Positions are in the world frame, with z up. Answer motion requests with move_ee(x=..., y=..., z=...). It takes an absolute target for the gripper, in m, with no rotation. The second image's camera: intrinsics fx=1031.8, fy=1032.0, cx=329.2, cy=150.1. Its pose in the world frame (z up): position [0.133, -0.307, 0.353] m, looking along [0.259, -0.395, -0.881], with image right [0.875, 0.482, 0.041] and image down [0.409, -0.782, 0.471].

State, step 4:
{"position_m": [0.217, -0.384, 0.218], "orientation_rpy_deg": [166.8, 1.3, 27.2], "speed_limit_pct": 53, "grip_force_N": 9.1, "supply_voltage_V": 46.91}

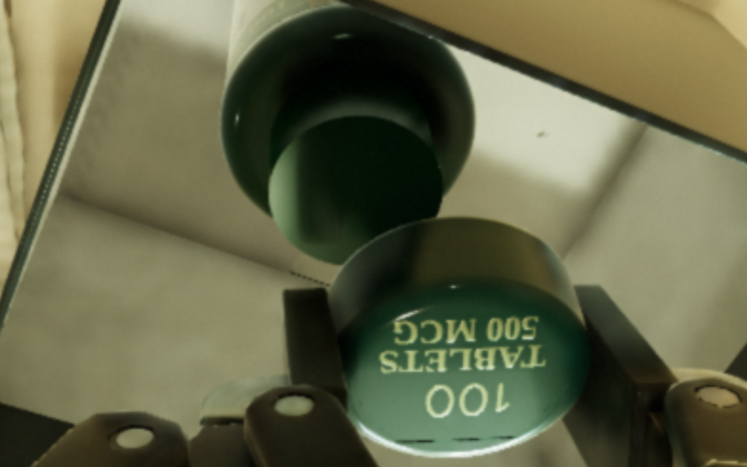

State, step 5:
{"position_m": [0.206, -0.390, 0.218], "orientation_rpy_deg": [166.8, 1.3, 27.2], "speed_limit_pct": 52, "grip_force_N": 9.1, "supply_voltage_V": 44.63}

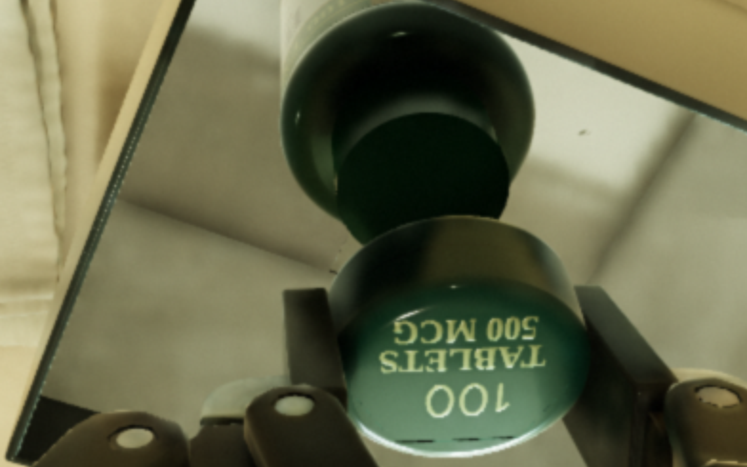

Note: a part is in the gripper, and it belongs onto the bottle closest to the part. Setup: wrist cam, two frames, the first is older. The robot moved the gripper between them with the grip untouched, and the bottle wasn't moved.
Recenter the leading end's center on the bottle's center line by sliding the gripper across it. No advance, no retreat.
move_ee(x=0.201, y=-0.384, z=0.218)

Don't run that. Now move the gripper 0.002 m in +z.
move_ee(x=0.206, y=-0.390, z=0.220)
